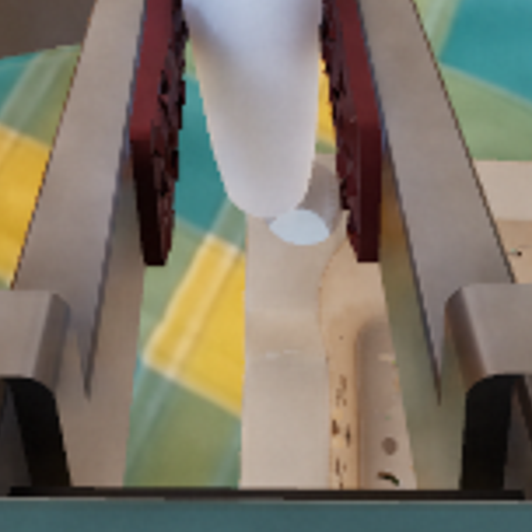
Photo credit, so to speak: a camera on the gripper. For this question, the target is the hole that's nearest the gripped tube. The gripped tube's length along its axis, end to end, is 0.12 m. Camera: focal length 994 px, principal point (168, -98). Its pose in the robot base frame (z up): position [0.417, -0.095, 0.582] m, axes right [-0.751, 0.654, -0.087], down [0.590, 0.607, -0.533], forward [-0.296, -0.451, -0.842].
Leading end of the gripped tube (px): (266, 176)
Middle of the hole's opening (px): (301, 200)
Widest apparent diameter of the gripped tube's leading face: 86 px
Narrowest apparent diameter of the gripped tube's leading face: 83 px
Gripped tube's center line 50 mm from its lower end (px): (256, 48)
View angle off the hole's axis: 15.7 degrees
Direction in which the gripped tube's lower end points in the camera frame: [0.11, 0.57, 0.81]
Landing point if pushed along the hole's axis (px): (266, 201)
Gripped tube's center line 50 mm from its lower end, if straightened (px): (264, 65)

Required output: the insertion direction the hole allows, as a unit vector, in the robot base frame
[0.00, 0.00, -1.00]

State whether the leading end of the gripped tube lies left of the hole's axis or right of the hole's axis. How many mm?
Left, 6.7 mm

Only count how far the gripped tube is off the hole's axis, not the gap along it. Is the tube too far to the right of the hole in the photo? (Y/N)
N

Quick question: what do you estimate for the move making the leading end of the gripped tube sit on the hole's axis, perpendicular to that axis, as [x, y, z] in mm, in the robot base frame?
[-5.1, 4.4, 0.0]

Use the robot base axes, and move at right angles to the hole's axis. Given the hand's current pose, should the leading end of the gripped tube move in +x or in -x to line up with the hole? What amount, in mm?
-x, 5.1 mm

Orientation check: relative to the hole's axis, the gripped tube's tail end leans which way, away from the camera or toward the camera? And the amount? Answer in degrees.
Away, 2.8 degrees

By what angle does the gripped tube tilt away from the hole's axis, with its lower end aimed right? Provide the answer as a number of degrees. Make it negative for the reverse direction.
1.4

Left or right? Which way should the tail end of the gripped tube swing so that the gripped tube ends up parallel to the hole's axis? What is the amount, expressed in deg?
Right, 1.4 degrees
